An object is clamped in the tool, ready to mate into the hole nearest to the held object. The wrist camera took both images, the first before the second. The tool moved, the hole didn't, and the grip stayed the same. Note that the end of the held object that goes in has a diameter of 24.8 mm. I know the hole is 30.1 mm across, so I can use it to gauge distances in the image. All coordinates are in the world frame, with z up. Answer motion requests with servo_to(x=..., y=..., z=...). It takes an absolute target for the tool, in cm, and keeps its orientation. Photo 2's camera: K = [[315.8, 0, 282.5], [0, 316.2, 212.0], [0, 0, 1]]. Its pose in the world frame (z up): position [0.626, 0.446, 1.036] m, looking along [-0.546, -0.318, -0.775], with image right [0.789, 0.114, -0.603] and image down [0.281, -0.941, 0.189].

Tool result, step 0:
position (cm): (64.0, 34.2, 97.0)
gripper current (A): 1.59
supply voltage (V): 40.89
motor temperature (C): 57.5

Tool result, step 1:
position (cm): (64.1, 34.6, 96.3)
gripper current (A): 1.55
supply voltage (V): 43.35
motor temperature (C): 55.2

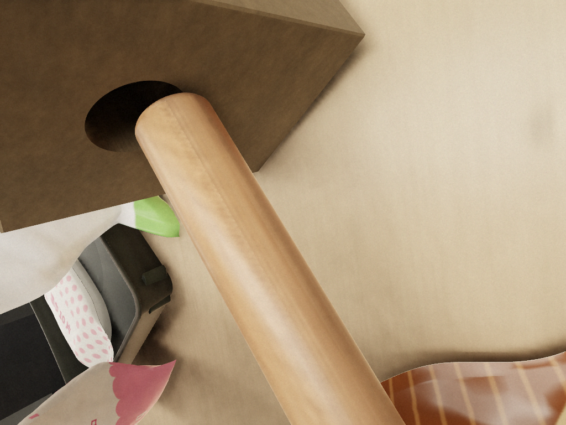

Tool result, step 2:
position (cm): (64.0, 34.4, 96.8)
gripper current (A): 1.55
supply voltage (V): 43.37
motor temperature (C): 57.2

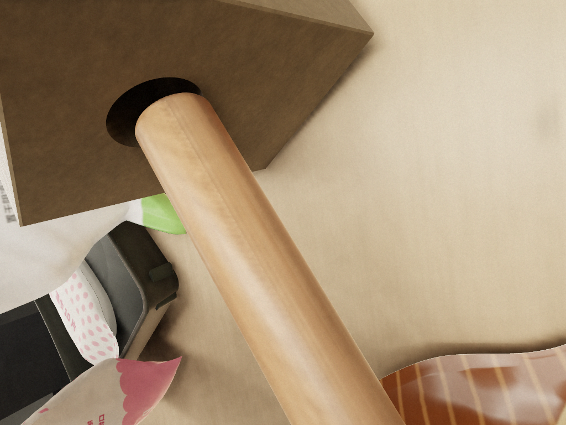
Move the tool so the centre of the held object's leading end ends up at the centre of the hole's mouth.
servo_to(x=63.8, y=34.4, z=97.1)

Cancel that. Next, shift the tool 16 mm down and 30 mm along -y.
servo_to(x=64.0, y=31.4, z=95.2)

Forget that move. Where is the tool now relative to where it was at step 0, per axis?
(0.0, 0.2, -0.2)
